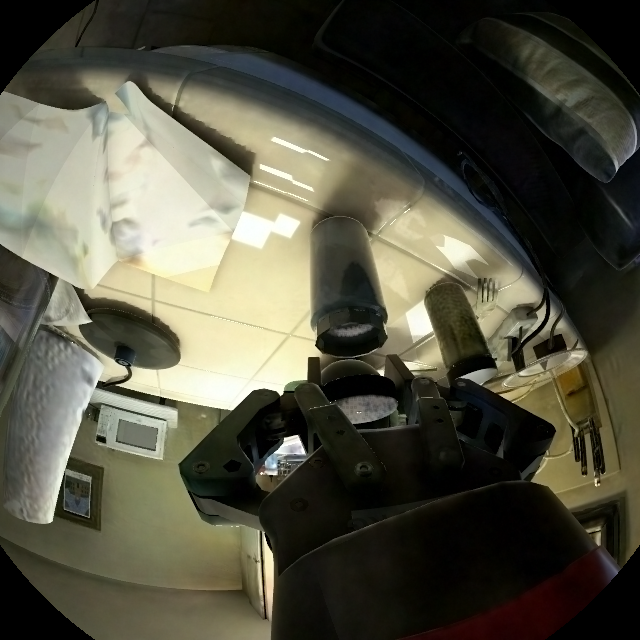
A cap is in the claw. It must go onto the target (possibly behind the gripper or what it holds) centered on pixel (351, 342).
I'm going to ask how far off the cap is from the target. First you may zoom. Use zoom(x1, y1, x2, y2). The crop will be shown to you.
zoom(310, 280, 450, 420)
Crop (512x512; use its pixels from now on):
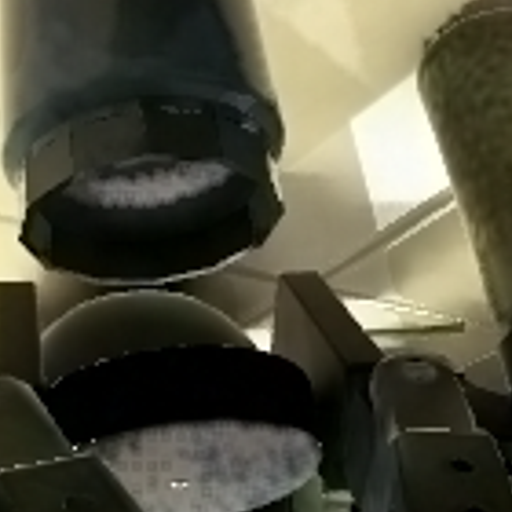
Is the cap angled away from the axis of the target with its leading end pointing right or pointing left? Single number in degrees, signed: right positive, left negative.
0
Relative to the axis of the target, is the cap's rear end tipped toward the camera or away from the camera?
Toward
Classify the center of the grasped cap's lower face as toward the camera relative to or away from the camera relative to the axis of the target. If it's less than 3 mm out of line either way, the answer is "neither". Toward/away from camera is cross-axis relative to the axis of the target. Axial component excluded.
Away
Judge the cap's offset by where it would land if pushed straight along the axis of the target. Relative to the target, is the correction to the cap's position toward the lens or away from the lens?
Toward the lens
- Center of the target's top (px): (152, 227)
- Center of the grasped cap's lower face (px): (171, 410)
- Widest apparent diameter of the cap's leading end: 282 px
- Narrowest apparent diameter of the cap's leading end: 115 px
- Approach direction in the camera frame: [-0.04, -0.83, 0.55]
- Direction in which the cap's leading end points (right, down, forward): [-0.03, -0.77, 0.64]
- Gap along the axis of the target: 20 mm
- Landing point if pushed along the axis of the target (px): (159, 297)
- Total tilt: 6°
